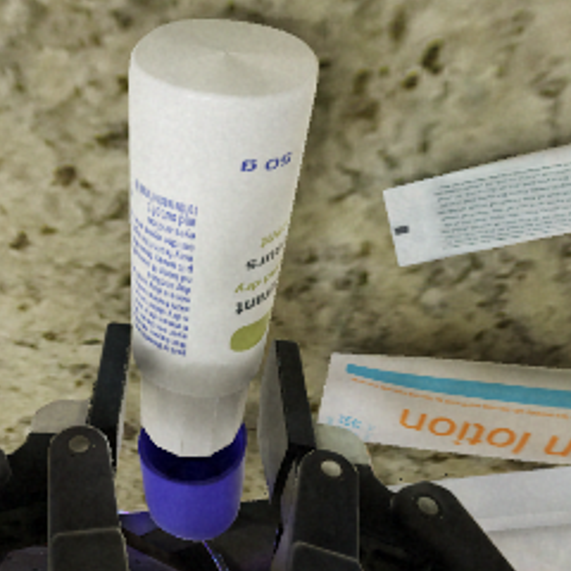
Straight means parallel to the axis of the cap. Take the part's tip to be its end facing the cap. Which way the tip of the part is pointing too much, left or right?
It points too much to the left.
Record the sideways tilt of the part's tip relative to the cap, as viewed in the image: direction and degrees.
Left, 4°
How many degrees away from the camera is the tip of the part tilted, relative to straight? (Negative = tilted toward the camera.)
6°
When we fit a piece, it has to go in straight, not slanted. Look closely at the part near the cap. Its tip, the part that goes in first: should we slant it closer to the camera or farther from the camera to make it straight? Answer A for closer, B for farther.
A
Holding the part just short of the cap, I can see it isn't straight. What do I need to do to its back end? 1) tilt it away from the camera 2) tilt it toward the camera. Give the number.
1
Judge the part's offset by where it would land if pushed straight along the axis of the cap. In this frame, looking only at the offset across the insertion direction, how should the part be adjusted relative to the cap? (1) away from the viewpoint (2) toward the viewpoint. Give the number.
1
